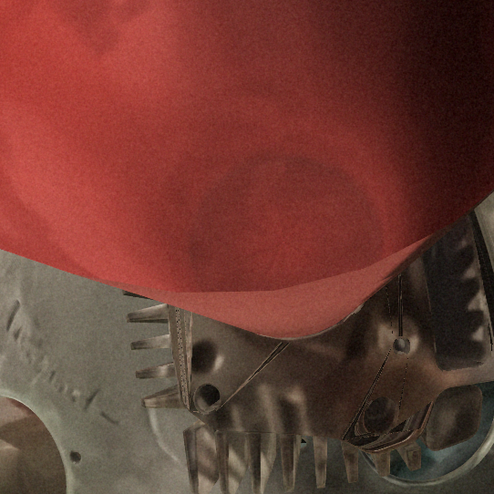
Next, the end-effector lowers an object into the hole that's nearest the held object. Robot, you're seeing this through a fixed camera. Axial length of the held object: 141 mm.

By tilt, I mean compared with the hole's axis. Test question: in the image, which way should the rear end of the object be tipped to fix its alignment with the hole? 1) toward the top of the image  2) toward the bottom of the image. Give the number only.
2
